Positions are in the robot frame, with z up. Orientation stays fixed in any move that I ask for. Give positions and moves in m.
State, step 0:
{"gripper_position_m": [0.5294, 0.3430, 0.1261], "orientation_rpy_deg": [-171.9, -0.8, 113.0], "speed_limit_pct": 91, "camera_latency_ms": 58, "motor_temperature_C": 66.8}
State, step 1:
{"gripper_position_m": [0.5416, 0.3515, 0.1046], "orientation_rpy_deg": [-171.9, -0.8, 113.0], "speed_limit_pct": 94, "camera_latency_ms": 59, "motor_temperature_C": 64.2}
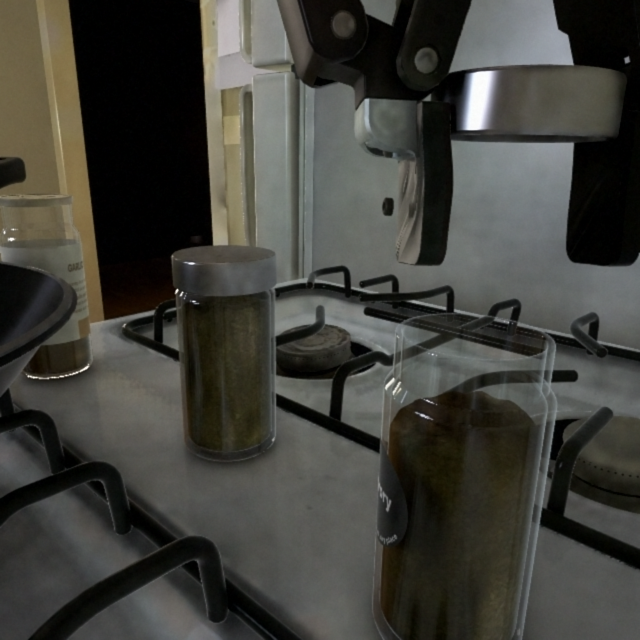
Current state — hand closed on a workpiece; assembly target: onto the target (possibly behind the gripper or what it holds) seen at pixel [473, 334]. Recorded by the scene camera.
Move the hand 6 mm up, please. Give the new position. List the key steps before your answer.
Now at [0.5416, 0.3515, 0.1046]
Move by [0.0000, 0.0000, 0.0060]
x: 0.5416 + 0.0000 = 0.5416
y: 0.3515 + 0.0000 = 0.3515
z: 0.1046 + 0.0060 = 0.1106
=> [0.5416, 0.3515, 0.1106]

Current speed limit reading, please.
94%

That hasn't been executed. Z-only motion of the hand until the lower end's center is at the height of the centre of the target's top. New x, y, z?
[0.5416, 0.3515, 0.0574]
